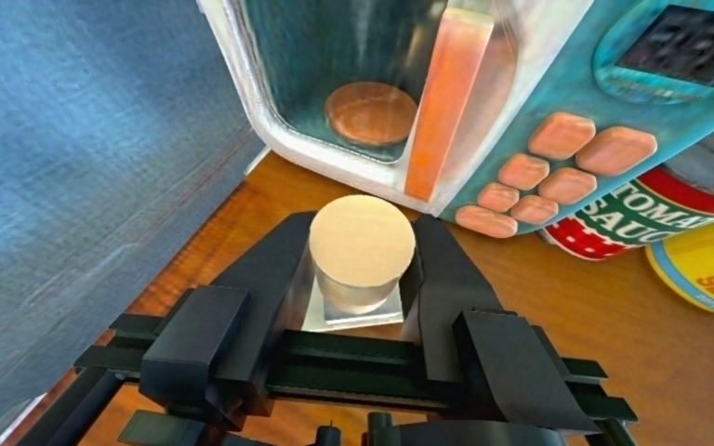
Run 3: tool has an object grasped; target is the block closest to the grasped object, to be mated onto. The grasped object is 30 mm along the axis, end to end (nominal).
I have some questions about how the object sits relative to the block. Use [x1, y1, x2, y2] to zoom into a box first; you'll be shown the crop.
[290, 200, 460, 370]
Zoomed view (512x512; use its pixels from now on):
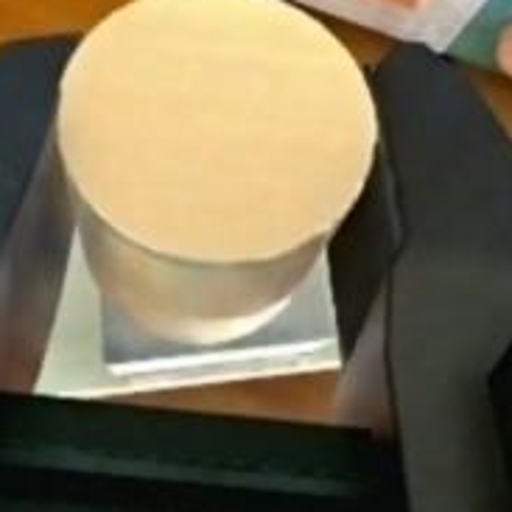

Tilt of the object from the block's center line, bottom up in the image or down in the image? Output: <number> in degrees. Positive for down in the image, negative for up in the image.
5

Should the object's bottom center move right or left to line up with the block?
right

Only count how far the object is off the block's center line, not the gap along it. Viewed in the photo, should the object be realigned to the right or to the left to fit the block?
Right

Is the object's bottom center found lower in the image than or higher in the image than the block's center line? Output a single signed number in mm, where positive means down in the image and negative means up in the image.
0

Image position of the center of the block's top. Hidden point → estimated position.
(209, 238)

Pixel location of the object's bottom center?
(197, 223)

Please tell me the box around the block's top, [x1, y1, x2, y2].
[93, 131, 340, 367]

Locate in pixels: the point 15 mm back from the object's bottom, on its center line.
(206, 173)

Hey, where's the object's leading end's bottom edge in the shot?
(197, 344)

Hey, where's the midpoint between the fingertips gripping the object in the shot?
(213, 96)

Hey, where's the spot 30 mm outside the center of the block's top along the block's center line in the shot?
(229, 160)

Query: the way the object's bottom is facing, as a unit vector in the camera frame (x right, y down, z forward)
[-0.07, 0.56, 0.83]

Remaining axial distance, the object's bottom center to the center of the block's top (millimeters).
Unclear when looking along the axis: roughly 0 to 10 mm. A look from the side would help.

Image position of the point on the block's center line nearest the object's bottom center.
(213, 224)

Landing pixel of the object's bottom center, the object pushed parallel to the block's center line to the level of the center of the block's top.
(194, 238)
